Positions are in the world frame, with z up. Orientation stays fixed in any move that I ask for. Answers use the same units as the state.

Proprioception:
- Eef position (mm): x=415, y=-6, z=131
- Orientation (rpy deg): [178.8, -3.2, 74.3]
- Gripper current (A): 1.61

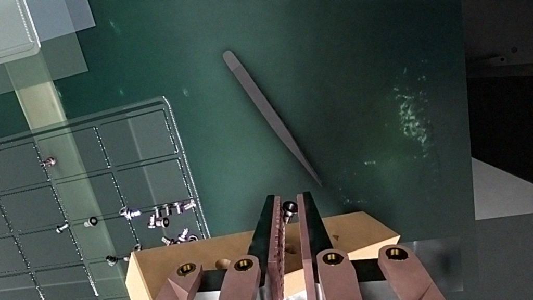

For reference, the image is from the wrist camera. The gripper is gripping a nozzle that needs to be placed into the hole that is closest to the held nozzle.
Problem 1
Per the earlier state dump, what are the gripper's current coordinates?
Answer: x=415, y=-6, z=131
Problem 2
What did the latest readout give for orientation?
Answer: [178.8, -3.2, 74.3]
